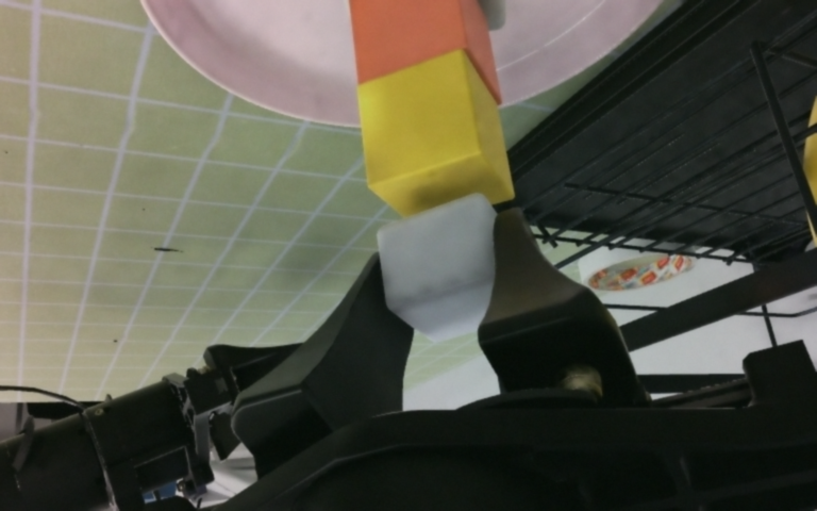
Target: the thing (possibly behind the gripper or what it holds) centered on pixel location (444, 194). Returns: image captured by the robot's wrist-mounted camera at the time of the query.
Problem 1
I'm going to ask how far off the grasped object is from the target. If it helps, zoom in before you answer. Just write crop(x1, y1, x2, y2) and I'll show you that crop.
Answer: crop(290, 120, 550, 380)
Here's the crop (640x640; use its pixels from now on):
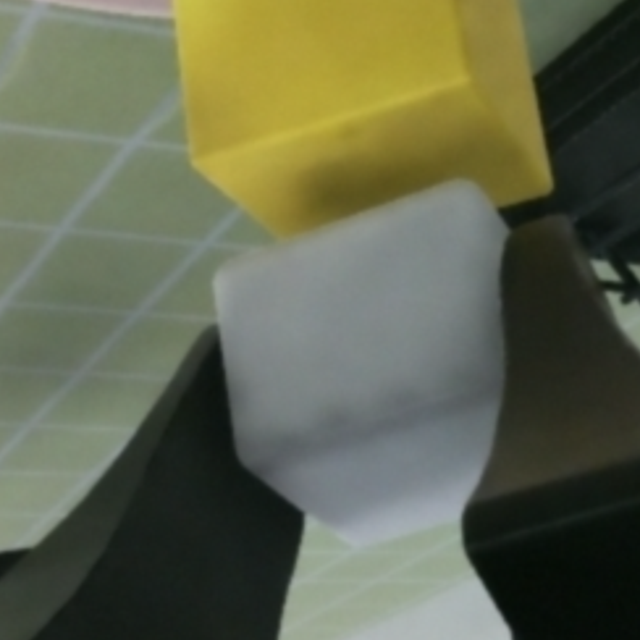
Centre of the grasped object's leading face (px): [389, 273]
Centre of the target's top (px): [380, 182]
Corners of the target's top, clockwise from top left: [187, 168], [471, 80], [556, 195], [304, 266]
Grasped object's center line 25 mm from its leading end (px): [424, 462]
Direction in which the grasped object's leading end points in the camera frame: [-0.14, -0.87, 0.47]
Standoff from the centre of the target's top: 0.92 cm
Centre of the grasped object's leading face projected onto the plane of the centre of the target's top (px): [378, 204]
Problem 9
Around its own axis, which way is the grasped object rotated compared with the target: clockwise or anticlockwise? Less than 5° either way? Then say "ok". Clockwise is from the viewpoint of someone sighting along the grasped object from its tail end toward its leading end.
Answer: ok
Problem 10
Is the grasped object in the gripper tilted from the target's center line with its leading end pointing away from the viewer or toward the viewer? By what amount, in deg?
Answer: Away, 6.4°
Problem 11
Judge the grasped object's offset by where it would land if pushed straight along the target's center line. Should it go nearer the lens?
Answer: Yes
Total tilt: 6.7°
